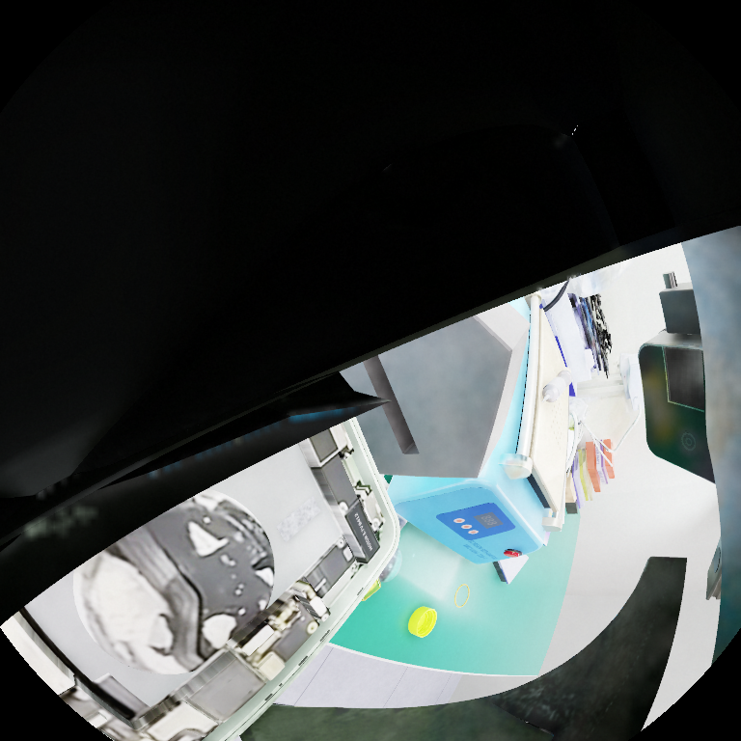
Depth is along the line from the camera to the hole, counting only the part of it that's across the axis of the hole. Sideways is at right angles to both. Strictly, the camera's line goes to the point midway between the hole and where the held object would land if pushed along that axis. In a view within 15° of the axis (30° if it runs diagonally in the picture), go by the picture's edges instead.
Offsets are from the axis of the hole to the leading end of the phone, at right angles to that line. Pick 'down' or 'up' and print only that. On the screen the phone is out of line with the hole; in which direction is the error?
down
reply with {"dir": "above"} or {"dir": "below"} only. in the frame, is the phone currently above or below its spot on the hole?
{"dir": "below"}
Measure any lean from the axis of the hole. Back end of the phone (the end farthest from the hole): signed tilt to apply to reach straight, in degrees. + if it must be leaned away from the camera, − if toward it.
11°
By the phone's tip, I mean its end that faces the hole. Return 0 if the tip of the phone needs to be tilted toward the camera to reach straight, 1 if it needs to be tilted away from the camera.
0
